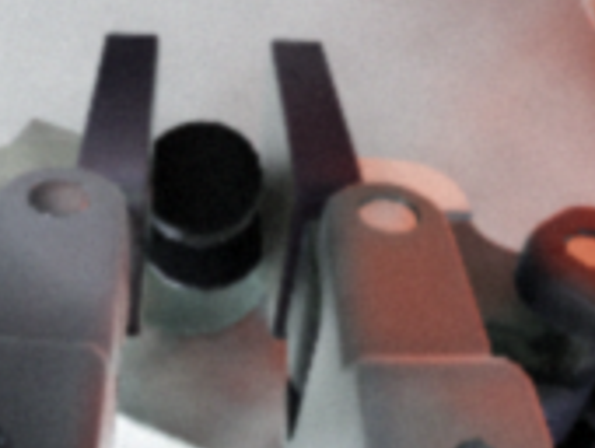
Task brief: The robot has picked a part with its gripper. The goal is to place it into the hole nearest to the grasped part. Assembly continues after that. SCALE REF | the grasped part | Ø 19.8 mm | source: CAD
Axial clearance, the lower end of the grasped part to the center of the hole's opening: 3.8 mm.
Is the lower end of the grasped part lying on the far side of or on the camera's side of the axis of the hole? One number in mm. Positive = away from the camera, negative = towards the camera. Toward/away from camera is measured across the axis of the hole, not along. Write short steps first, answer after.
Bottom at (205, 231), hole at (193, 268)
Gap along the axis ≈ 3.8 mm
Pushed straight in, it lands at (206, 246)
Its miss has a component of 20.4 px away from the camera
Scale that way ≈ 5.19 px/mm
Offset = 20.4 / 5.19 = 3.9 mm
Answer: 3.9
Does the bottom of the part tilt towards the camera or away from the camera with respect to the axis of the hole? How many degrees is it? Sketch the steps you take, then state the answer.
Bottom at (205, 231)
20 mm back along its center line: (200, 179)
If it were straight, that would be at (193, 139)
The difference has a component of 35.6 px towards the camera
At about 5.51 px/mm, that's 35.6 / 5.51 = 6.5 mm
Its top leans asin(6.5 / 20) = 19° that way, so its bottom points away from the camera
Answer: Away, 19°
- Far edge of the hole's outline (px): (185, 210)
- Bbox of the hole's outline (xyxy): [116, 209, 270, 334]
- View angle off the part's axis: 19°
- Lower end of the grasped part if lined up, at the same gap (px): (191, 254)
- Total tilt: 19°
